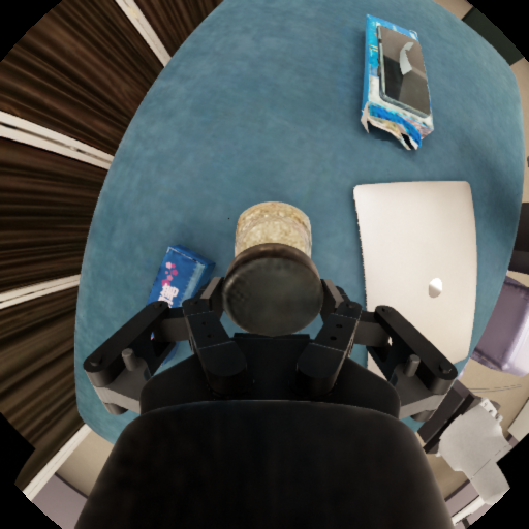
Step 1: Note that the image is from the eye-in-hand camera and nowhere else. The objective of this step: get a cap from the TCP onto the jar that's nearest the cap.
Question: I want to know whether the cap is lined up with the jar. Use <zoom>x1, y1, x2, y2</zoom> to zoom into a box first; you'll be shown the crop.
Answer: <zoom>190, 120, 400, 330</zoom>
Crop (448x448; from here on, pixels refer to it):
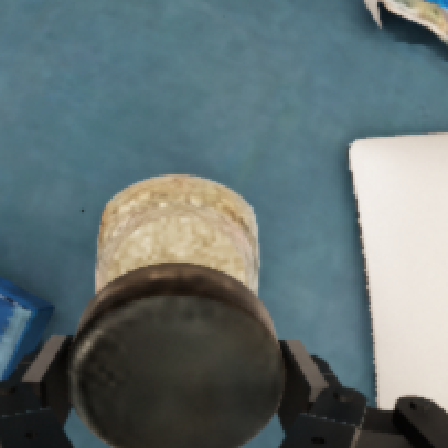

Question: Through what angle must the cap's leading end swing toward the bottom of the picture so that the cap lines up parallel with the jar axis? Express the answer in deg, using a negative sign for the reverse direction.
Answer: 23

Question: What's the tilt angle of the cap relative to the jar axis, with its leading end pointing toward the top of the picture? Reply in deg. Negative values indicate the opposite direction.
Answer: 23

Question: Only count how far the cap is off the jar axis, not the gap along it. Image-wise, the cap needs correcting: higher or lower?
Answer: Higher

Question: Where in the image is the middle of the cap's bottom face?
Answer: [175, 353]

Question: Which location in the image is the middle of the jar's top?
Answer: [176, 287]

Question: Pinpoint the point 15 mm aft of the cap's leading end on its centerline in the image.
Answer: [175, 383]

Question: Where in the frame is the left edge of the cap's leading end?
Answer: [76, 352]

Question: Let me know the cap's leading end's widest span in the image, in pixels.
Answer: 201 px

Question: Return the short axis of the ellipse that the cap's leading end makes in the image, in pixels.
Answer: 165 px

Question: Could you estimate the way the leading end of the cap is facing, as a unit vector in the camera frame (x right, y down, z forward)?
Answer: [0.04, -0.50, 0.86]

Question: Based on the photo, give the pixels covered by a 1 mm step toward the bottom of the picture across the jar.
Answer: 2.6

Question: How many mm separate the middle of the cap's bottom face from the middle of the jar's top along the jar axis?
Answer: Can't tell exactly from nearly end-on: roughly 20 to 40 mm. A side view would settle it.

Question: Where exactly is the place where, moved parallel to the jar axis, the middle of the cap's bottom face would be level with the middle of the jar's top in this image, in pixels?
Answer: [176, 335]
